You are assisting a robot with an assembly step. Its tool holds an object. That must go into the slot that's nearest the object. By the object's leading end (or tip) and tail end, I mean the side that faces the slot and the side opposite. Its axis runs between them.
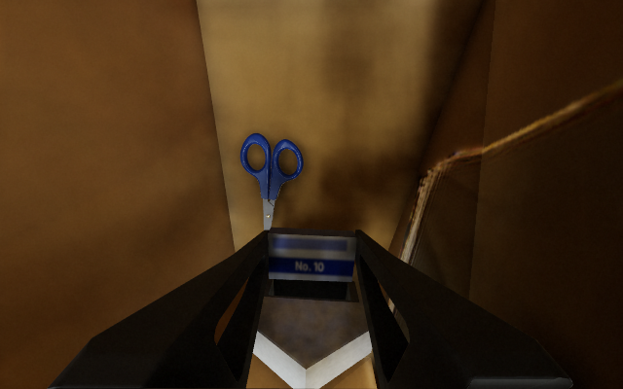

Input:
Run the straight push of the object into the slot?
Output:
Not yet. Tilt the object's tail end 14 degrees to the near side, pivoting on its leading end. Shift the object 2.2 mm to the far side. Then push it straight in.
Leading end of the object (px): (310, 275)
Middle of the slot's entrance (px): (309, 288)
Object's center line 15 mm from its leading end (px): (311, 251)
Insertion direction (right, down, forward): [-0.04, 0.94, 0.35]
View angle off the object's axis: 60 degrees
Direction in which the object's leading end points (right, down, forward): [-0.05, 0.99, 0.11]

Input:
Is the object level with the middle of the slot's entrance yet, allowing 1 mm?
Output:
No
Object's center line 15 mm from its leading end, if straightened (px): (311, 254)
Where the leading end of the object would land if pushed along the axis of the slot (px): (309, 291)
